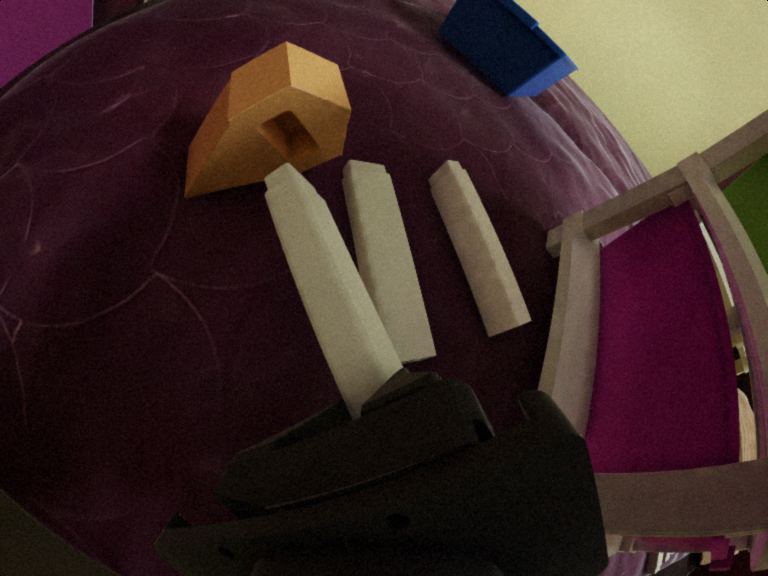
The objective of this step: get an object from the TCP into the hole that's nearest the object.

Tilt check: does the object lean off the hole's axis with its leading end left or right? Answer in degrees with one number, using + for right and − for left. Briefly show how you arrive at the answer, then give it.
Leading end at [291, 184]
50 mm back along its center line: [321, 257]
If it were straight, that would be at [303, 265]
The difference has a component of 18.3 px right
At about 2.03 px/mm, that's 18.3 / 2.03 = 9.0 mm
Its rear end leans asin(9.0 / 50) = 10° that way, so its leading end points left
=> -10

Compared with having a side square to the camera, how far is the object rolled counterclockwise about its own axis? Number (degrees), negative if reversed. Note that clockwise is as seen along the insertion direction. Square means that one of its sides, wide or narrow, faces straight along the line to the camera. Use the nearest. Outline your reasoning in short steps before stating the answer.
Across its leading end, its midline runs from [279, 192] to [303, 176]
Square to the camera, that would run from [277, 190] to [304, 178]
So it's rolled about 18° counterclockwise
=> +18

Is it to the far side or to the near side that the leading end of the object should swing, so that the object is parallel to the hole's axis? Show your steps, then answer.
If it were straight, the object would be seen about 53° from end-on
It's seen about 50° from end-on
Its rear end leans 53 - 50 = 3° to the near side, so its leading end points to the far side
=> near side

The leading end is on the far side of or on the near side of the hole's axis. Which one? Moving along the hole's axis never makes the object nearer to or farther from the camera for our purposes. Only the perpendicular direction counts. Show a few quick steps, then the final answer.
Leading end at [291, 184], hole at [289, 138]
Gap along the axis ≈ 25.4 mm
Pushed straight in, it lands at [286, 151]
Its miss has a component of 12.8 px to the far side
Scale that way ≈ 1.14 px/mm
Offset = 12.8 / 1.14 = 11.2 mm
=> far side

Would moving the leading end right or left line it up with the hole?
right

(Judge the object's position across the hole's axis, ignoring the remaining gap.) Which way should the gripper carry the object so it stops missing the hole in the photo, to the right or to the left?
It should carry it to the right.

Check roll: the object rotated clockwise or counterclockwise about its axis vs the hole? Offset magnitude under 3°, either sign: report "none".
none
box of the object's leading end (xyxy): [262, 161, 316, 204]
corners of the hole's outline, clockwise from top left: [254, 127], [289, 108], [321, 148], [290, 163]
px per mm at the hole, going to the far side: 1.2
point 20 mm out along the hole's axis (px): [293, 163]
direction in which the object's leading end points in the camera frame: [-0.42, -0.86, 0.29]
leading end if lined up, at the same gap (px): [294, 171]
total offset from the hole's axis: 11.5 mm
